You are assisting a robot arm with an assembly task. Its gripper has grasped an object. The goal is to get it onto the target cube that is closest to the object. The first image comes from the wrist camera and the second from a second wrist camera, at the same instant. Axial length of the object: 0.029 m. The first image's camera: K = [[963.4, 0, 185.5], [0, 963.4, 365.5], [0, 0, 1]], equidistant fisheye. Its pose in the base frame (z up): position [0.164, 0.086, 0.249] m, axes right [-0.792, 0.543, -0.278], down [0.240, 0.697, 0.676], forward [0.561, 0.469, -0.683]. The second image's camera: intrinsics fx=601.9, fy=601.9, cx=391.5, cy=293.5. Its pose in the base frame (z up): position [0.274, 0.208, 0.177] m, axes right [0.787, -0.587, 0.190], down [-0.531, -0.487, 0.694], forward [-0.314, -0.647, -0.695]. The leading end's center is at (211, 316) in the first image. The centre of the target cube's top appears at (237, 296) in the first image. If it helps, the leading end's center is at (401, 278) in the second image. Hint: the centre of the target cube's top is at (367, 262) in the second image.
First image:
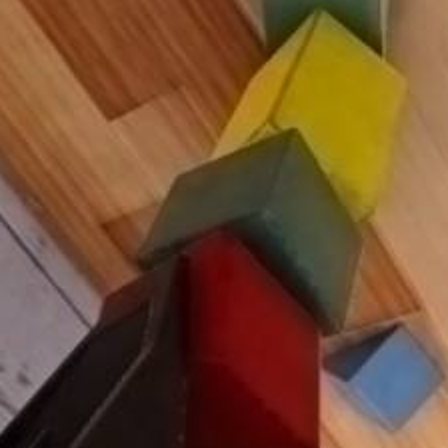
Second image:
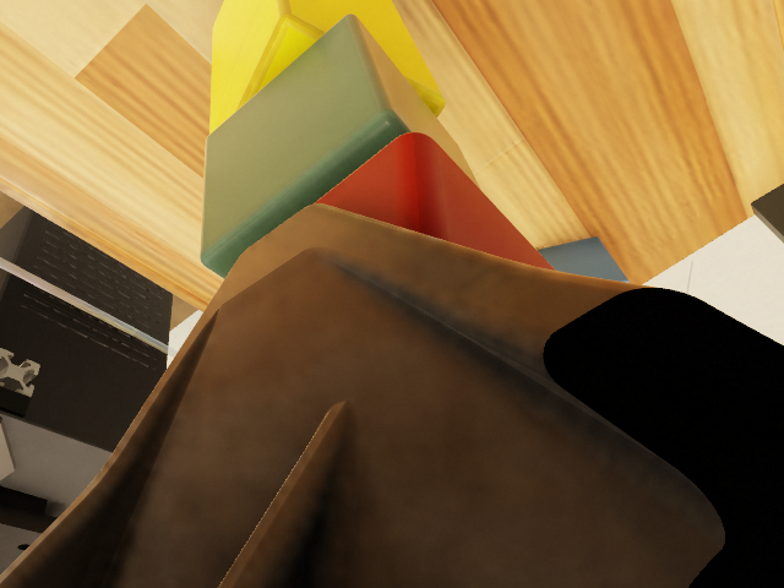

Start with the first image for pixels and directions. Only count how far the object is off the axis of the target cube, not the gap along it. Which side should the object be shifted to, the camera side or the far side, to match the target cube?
The camera side, 2.0 mm.
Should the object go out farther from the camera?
No
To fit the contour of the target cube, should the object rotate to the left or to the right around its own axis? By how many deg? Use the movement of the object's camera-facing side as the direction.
right, 5 degrees
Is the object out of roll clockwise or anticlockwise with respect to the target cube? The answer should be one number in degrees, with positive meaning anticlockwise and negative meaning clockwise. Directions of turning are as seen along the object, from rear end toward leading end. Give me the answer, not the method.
5
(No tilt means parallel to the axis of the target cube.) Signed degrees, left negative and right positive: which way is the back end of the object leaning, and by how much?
+10°
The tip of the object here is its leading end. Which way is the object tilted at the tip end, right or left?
Left
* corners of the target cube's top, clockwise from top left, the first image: (128, 259), (264, 207), (346, 334), (213, 373)
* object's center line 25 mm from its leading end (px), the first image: (198, 423)
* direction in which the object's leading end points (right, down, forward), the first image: [0.10, -0.72, 0.69]
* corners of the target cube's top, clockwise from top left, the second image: (193, 265), (391, 108), (519, 260), (351, 368)
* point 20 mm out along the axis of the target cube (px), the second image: (399, 391)
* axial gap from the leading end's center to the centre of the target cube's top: 5.0 mm
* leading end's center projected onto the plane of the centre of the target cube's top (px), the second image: (393, 251)
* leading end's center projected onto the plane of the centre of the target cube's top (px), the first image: (218, 298)
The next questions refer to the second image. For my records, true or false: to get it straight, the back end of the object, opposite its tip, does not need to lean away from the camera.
False
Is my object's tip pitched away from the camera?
Yes.
